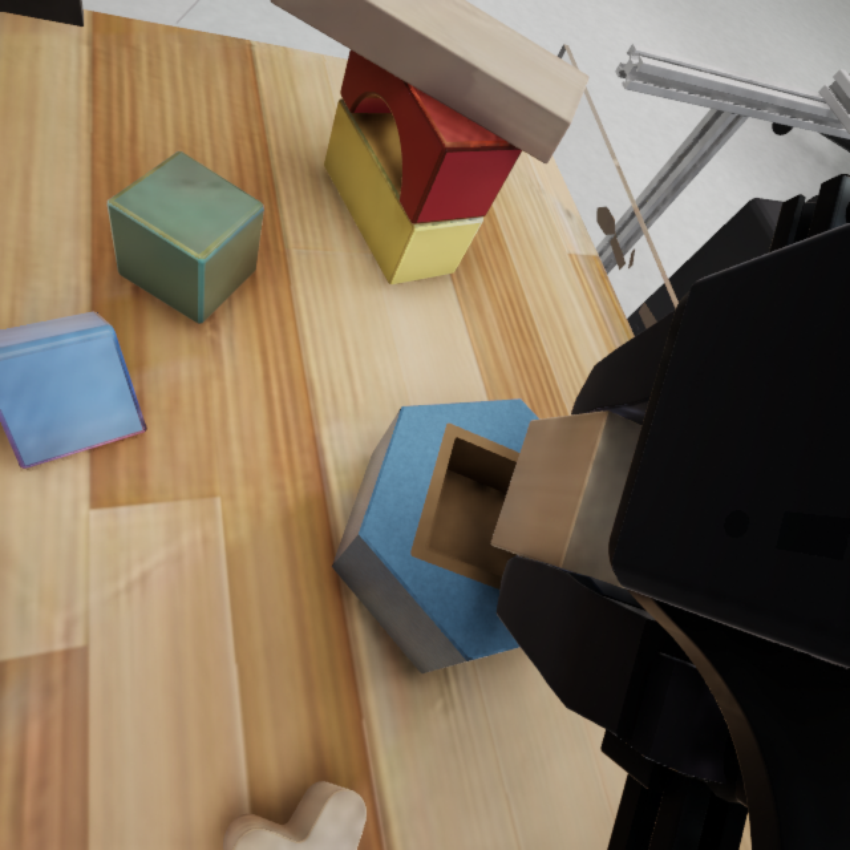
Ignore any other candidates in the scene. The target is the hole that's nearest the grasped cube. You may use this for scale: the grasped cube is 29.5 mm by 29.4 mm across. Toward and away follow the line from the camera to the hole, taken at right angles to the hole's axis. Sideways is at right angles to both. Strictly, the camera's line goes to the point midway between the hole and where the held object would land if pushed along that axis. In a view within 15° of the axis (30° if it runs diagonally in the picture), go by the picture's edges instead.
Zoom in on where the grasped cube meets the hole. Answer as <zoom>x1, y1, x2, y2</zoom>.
<zoom>350, 330, 690, 670</zoom>
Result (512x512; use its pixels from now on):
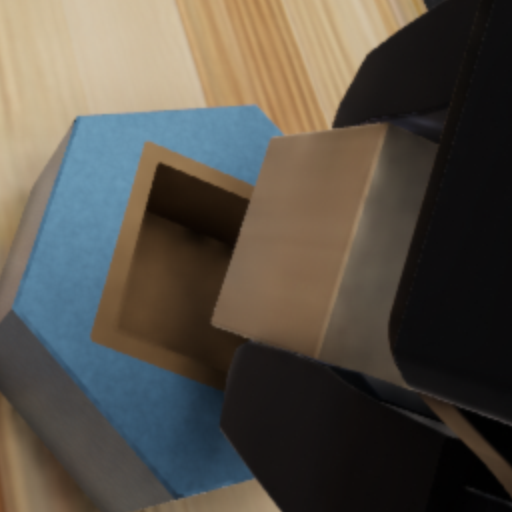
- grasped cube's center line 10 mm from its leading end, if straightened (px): (359, 237)
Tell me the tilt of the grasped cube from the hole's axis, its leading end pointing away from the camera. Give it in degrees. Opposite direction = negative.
15
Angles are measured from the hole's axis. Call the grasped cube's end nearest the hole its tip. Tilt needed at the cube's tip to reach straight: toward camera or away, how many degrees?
Toward, 15°
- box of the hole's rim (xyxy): [113, 161, 317, 397]
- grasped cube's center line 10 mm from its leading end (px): (359, 266)
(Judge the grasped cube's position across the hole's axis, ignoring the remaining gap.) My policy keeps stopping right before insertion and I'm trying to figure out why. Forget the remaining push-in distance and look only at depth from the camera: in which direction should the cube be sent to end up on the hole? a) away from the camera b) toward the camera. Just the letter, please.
b
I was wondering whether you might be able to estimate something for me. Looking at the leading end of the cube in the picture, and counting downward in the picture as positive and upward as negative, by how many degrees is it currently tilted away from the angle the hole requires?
-19°
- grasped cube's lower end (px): (322, 260)
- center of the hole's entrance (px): (222, 274)
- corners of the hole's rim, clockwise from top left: (158, 161), (317, 228), (292, 397), (113, 328)
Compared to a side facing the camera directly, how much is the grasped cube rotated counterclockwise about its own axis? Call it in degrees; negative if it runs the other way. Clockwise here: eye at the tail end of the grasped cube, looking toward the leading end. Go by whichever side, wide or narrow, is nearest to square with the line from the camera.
-12
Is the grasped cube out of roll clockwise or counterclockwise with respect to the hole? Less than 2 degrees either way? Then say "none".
counterclockwise
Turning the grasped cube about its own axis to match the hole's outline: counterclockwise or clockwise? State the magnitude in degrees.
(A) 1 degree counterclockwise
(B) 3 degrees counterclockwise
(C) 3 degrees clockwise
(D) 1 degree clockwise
C
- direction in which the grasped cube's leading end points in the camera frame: [-0.30, 0.05, 0.95]
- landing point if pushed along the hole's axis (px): (268, 294)
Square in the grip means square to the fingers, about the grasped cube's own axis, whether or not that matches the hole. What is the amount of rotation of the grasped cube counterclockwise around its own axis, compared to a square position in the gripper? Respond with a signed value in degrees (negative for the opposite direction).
0
